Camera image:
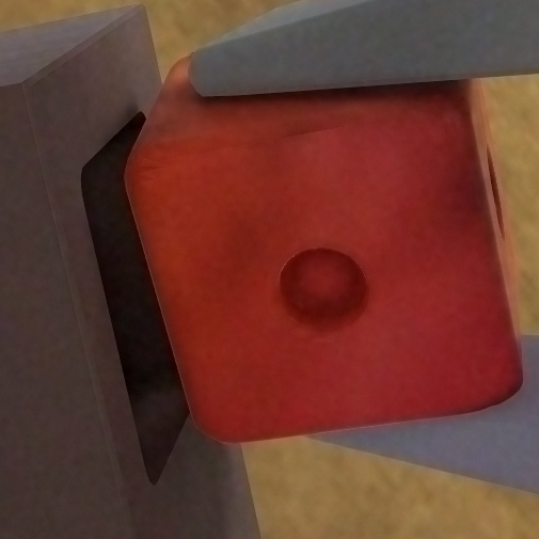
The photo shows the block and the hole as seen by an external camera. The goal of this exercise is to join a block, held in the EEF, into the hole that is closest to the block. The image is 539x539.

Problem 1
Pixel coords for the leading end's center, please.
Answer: (180, 245)

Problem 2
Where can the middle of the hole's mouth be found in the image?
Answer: (147, 287)

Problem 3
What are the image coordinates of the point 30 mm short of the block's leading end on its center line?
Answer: (458, 198)

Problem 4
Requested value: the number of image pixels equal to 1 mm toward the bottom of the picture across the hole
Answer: 9.1

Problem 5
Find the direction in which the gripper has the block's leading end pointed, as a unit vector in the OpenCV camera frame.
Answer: [-0.94, 0.16, 0.29]

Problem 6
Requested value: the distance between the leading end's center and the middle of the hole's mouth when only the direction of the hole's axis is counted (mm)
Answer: 5 mm

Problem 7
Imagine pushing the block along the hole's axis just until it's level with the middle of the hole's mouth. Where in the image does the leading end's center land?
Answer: (139, 252)

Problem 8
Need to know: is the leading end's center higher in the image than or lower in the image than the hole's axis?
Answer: higher

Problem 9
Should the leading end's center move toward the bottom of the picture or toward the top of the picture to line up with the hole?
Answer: down

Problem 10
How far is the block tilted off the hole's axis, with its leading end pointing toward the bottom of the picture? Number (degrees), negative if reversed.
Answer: 0

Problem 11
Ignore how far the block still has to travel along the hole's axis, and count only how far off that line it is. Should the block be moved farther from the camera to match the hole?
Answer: Yes

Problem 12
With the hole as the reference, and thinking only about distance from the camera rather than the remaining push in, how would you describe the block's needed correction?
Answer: Further from the camera

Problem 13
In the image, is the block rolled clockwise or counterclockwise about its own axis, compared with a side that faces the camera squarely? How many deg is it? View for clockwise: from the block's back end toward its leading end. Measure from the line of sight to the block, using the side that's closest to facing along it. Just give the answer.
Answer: counterclockwise, 23°

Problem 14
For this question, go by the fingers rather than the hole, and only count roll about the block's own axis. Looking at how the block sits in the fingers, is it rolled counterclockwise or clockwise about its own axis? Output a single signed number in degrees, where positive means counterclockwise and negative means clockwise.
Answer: 6

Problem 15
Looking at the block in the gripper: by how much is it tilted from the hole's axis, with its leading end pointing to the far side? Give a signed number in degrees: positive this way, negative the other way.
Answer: 1

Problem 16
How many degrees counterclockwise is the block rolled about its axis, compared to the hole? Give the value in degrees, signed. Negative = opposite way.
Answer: 10

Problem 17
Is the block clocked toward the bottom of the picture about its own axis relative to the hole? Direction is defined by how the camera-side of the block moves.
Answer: yes
